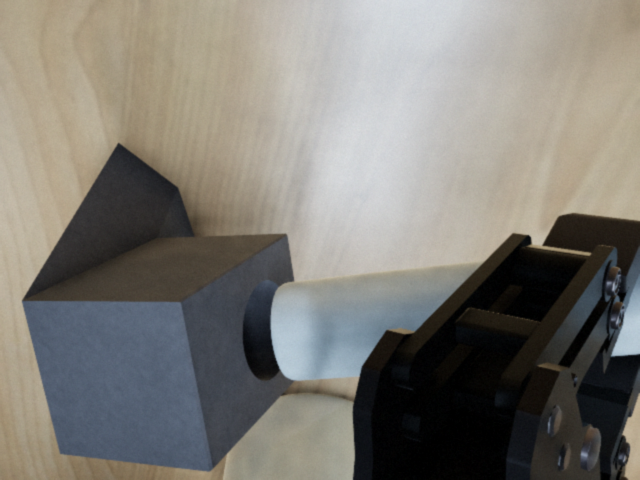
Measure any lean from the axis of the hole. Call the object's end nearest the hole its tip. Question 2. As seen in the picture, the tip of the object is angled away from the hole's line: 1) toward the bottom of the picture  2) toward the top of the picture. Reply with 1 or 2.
1

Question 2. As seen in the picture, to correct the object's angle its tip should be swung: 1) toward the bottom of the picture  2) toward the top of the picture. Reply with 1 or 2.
2

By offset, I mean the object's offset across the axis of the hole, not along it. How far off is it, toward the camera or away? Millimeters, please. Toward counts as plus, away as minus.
+8.4 mm

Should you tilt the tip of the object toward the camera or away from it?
away

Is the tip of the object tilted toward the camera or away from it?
toward
